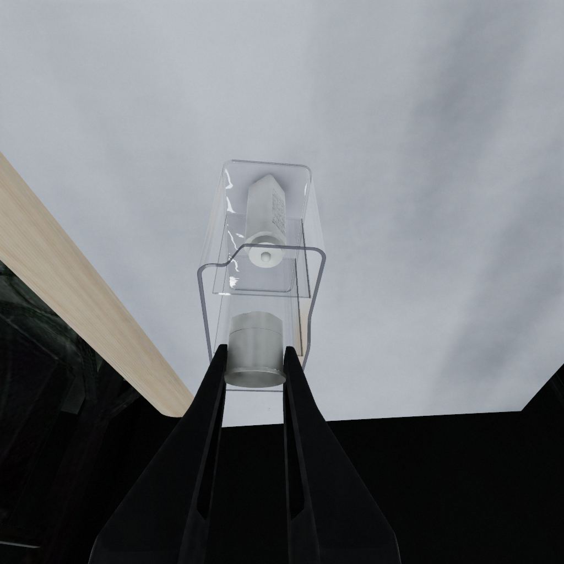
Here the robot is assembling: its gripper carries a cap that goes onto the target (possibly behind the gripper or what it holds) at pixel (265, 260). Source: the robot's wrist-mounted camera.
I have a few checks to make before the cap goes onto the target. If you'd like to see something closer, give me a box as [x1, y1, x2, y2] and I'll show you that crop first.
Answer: [150, 210, 330, 390]
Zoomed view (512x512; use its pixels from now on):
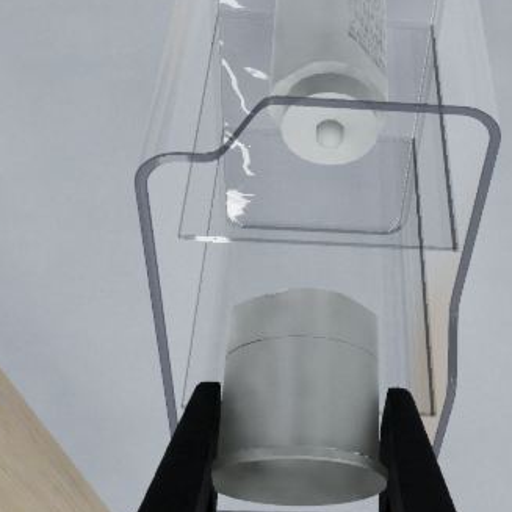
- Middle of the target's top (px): (329, 143)
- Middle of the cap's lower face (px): (304, 321)
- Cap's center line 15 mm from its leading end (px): (300, 410)
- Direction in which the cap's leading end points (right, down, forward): [0.00, -0.85, 0.52]
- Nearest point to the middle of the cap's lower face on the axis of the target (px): (324, 322)
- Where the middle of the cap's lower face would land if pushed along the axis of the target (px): (312, 142)
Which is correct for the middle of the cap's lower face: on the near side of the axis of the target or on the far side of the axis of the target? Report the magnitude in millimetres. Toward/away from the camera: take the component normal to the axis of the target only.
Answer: 0.1 mm to the near side
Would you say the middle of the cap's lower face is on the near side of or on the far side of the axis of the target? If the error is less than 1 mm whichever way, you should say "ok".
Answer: ok
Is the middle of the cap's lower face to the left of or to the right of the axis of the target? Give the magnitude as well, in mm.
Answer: 3.2 mm left
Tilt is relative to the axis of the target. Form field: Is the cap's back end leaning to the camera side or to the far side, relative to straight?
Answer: The back end leans 12° to the far side.
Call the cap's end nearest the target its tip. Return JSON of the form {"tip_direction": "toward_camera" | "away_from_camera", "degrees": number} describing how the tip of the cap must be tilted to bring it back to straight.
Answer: {"tip_direction": "away_from_camera", "degrees": 12}
